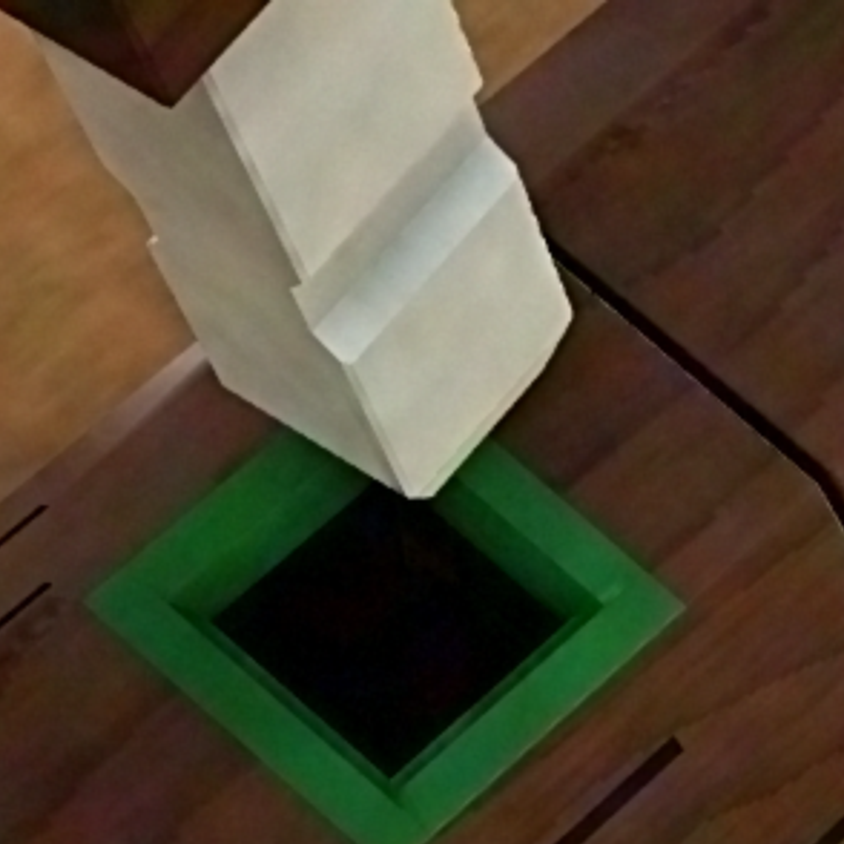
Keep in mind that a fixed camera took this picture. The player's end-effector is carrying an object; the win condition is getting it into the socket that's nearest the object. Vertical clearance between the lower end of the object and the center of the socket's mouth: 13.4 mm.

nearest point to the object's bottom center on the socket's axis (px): (374, 456)
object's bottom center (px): (418, 393)
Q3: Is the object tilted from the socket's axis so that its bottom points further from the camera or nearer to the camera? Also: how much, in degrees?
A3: 4 degrees nearer
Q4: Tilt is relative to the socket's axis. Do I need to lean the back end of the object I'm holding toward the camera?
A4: Yes.
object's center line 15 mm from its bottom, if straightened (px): (406, 195)
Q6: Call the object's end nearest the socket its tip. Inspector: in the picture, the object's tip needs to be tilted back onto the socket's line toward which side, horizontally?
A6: Left
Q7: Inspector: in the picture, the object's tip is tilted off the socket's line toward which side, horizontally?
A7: Right
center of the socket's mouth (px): (386, 605)
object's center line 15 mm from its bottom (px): (321, 184)
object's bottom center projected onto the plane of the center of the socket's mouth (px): (426, 545)
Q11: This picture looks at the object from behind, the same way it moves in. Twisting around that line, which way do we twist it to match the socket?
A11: Clockwise.
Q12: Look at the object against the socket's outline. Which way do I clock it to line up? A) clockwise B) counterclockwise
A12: A
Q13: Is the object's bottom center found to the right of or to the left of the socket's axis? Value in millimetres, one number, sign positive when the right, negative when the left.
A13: 2.2
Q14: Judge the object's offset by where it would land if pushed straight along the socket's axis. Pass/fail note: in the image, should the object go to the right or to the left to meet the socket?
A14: To the left
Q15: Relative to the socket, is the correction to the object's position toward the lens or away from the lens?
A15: Toward the lens
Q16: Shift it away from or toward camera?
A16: Toward
